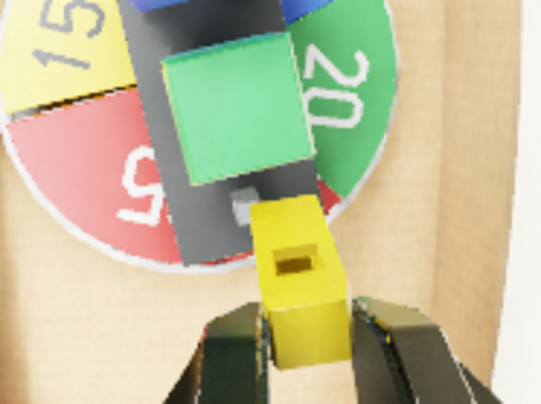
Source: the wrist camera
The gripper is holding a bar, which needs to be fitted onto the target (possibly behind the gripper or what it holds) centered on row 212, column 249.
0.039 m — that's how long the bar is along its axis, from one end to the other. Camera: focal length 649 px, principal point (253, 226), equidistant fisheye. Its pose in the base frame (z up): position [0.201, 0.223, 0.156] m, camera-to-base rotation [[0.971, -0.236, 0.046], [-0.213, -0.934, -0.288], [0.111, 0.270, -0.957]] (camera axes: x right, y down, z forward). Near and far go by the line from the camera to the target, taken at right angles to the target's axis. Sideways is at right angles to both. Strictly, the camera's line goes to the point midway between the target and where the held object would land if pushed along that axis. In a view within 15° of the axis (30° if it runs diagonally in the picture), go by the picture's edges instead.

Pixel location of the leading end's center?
(286, 229)
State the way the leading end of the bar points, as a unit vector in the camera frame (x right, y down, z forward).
[-0.06, -0.43, 0.90]
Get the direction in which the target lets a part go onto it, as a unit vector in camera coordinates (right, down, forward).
[-0.11, -0.27, 0.96]
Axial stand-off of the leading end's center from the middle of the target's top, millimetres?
Unclear at this size: probably 13 to 30 mm. A closer look would settle it.
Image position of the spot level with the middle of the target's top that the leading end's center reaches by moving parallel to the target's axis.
(271, 203)
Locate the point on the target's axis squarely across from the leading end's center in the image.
(261, 239)
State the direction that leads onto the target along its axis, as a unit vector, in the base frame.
[0.00, 0.00, -1.00]
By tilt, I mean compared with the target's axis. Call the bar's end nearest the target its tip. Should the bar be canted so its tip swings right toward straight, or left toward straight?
Left
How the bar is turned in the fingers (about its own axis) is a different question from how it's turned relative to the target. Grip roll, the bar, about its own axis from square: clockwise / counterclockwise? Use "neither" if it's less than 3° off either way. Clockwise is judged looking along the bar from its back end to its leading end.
counterclockwise
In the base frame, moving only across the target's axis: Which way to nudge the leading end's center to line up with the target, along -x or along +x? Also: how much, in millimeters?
-x, 5.6 mm
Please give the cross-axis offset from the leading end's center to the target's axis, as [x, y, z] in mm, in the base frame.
[-5.6, -0.9, 0.0]
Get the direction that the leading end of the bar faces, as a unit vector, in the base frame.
[0.09, 0.16, -0.98]
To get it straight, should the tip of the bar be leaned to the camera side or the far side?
Lean it 8° to the far side.
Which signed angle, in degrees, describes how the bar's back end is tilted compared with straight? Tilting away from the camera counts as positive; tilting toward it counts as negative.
+8°
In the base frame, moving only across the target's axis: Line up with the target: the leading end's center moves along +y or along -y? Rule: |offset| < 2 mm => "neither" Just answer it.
neither
